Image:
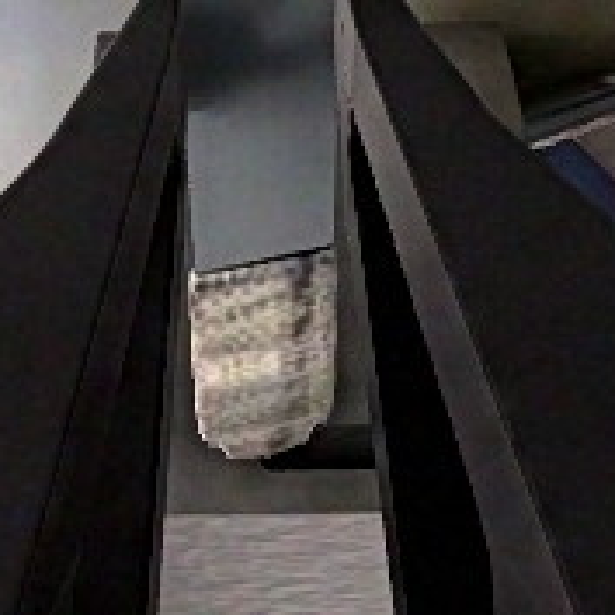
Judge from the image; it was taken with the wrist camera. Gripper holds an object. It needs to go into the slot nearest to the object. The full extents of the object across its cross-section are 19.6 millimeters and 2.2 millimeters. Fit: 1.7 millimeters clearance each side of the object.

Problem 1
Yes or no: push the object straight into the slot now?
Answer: No. Swing the object's tail end 7.9° toward the camera, pivoting on its leading end. Twist it 12.1° clockwise, as seen from its tail end. Move the object 10.2 mm right. Then push it straight in.
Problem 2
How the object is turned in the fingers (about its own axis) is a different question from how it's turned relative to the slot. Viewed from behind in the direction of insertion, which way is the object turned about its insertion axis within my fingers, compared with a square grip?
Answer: Anticlockwise
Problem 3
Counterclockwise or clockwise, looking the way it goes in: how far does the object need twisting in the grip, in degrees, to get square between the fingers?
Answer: clockwise, 11.6 degrees
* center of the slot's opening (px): (338, 447)
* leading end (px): (267, 447)
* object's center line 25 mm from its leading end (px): (265, 345)
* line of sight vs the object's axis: 26.7°
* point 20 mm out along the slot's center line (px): (341, 389)
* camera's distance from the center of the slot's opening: 18.5 cm
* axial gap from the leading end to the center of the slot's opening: 0.5 mm
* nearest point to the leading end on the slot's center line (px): (338, 445)
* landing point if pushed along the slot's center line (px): (267, 448)
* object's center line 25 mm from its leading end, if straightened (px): (262, 373)
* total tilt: 7.9°
